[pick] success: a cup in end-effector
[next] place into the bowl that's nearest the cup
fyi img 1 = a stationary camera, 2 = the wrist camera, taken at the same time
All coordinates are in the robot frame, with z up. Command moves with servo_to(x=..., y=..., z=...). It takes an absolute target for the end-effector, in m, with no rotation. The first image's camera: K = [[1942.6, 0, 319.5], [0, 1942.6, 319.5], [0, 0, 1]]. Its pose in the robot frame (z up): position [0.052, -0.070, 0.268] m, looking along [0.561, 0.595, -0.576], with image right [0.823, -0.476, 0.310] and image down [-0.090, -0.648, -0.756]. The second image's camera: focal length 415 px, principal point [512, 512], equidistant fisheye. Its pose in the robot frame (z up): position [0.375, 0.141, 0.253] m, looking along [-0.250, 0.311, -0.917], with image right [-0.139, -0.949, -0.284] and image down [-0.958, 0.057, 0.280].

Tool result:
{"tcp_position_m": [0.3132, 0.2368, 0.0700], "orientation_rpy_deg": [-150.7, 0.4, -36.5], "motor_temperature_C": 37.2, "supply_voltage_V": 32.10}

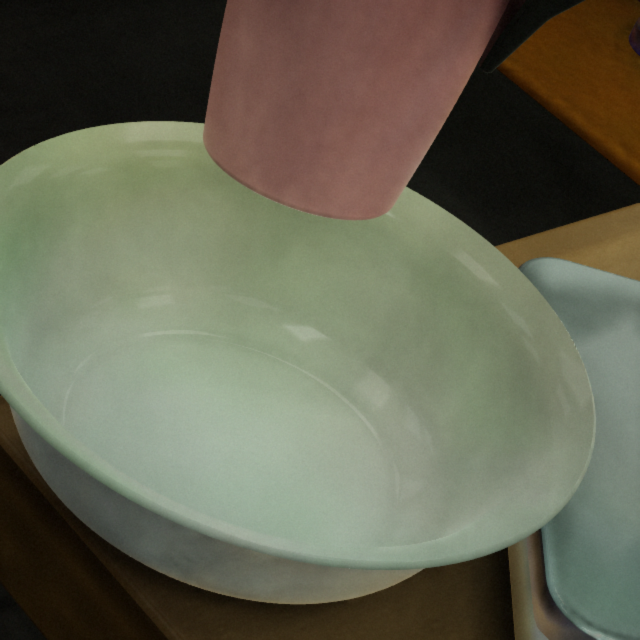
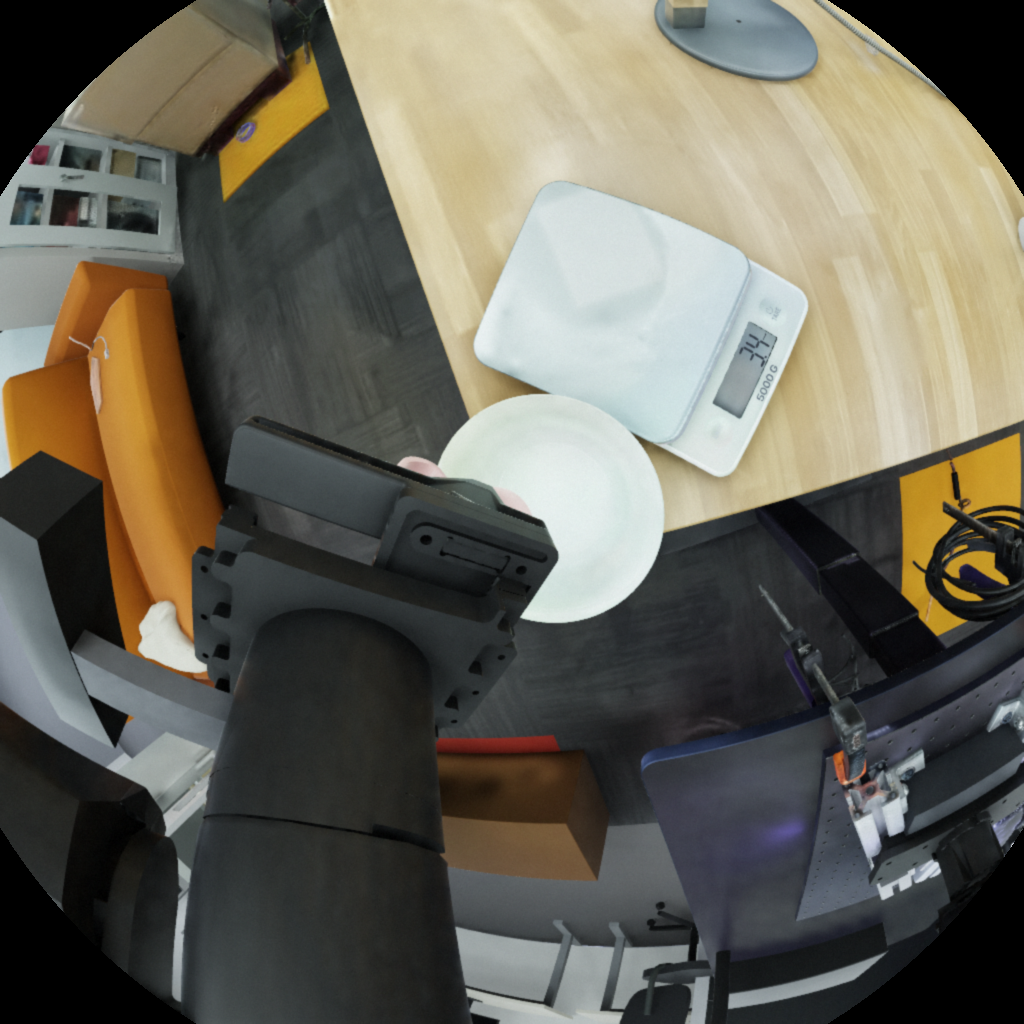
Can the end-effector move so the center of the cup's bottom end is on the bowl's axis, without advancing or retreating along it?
servo_to(x=0.3089, y=0.2176, z=0.0700)
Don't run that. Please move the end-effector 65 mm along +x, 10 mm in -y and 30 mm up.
servo_to(x=0.3782, y=0.2268, z=0.1000)
